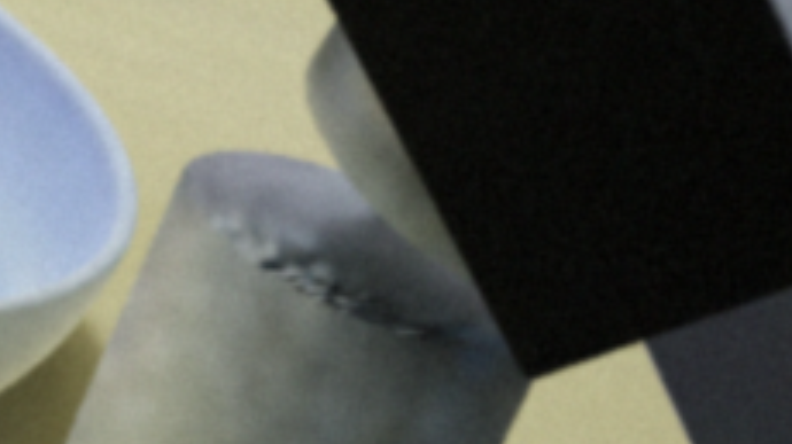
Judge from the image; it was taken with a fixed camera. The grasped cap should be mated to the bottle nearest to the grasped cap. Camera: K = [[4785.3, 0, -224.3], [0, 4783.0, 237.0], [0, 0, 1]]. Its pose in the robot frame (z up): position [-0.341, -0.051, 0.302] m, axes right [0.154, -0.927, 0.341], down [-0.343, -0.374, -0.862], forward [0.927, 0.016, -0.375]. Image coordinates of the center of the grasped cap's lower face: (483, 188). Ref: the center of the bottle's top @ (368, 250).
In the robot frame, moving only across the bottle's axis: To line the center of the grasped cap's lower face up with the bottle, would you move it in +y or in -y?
+y
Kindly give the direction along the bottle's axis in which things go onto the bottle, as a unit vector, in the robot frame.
[0.00, 0.00, -1.00]
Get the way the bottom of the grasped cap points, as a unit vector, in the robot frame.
[0.16, 0.15, -0.98]
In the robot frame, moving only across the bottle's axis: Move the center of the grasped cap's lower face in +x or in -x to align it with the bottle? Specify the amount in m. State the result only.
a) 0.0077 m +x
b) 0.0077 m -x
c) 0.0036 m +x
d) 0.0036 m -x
d
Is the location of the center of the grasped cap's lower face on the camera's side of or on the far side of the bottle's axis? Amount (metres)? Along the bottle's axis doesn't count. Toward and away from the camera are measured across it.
far side, 0.0042 m
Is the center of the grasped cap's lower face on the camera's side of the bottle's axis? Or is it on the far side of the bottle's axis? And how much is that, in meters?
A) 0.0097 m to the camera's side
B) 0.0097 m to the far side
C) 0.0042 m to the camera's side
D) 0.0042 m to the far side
D
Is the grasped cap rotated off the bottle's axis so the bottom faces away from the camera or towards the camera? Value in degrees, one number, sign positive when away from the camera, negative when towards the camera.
+8
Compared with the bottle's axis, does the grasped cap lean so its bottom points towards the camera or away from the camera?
away
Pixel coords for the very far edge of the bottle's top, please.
(396, 191)
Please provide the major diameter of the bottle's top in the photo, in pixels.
406 px
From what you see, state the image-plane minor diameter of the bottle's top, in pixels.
134 px
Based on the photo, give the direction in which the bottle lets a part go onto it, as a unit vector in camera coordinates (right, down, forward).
[-0.34, 0.86, 0.38]
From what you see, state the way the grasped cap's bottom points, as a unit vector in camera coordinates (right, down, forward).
[-0.45, 0.73, 0.52]
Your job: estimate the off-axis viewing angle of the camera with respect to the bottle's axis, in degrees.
71 deg
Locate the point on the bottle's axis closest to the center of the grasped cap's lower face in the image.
(402, 174)
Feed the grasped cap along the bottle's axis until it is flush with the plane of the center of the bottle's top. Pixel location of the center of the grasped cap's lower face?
(448, 263)
